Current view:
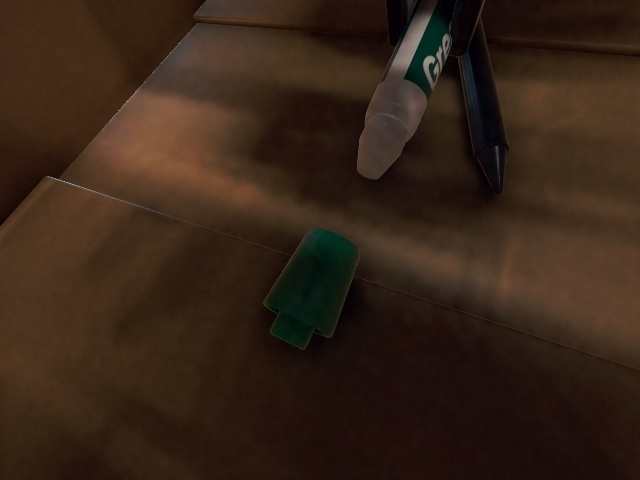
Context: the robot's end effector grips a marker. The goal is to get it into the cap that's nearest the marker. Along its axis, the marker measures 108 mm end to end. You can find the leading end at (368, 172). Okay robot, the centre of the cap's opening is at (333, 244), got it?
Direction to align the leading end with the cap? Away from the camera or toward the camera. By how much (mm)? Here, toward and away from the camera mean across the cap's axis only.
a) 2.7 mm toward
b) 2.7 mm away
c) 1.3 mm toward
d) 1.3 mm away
a

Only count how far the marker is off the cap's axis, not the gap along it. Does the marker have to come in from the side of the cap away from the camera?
Yes

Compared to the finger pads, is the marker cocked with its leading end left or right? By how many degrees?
0°

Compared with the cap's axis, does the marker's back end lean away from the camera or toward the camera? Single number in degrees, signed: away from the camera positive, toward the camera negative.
-12

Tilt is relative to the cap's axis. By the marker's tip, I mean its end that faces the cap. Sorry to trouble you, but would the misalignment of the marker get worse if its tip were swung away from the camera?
Yes

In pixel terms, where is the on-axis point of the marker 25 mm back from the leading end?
(396, 108)

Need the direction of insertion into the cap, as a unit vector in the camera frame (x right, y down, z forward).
[-0.42, 0.84, -0.35]

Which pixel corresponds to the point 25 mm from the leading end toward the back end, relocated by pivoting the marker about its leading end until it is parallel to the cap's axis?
(393, 120)

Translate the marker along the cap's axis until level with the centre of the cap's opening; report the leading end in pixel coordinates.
(332, 247)
